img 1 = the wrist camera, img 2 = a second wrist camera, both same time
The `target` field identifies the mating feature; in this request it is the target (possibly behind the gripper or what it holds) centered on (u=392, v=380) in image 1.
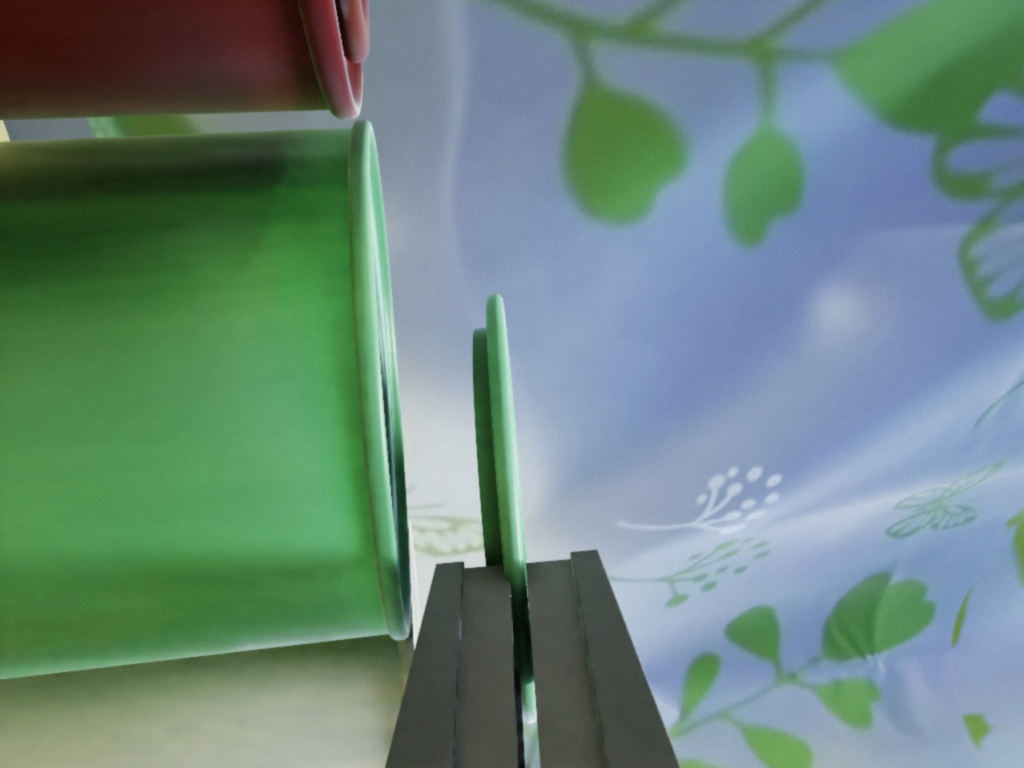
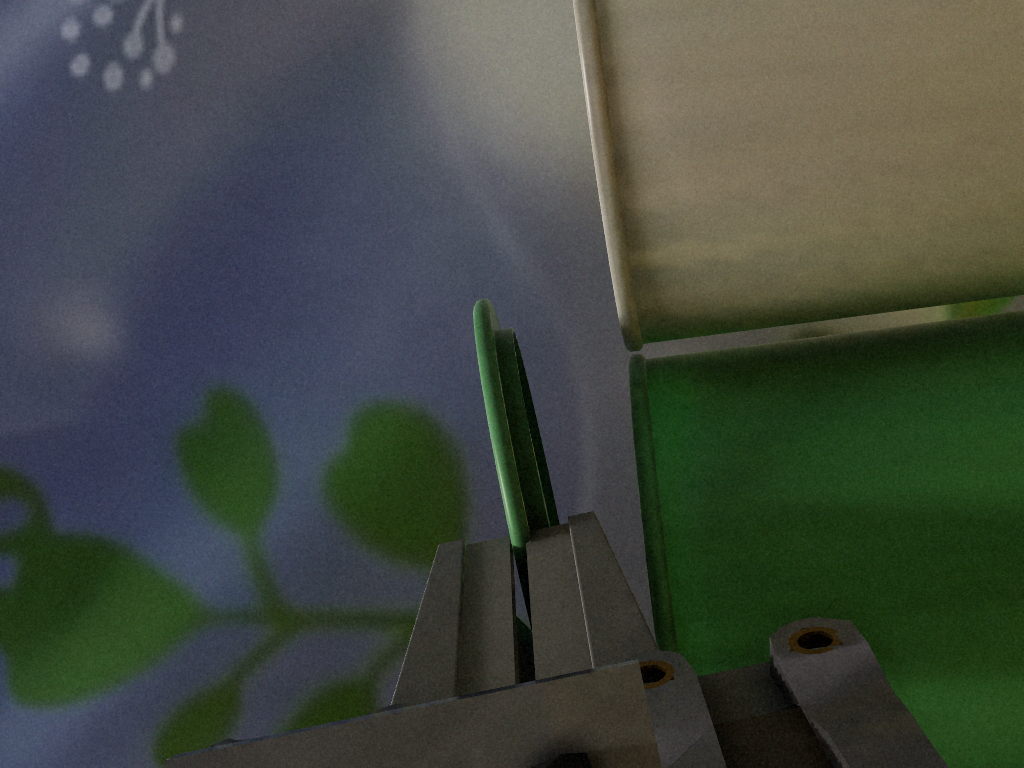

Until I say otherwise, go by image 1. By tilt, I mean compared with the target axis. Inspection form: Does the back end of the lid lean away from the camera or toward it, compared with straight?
The back end leans 7° toward the camera.
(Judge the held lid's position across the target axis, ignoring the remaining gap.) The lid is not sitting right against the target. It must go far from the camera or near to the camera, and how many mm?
Near to the camera, by 3 mm.
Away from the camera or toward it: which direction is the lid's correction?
Toward the camera.
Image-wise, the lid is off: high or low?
Low
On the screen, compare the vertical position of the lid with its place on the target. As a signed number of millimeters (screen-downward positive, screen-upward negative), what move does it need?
-27 mm
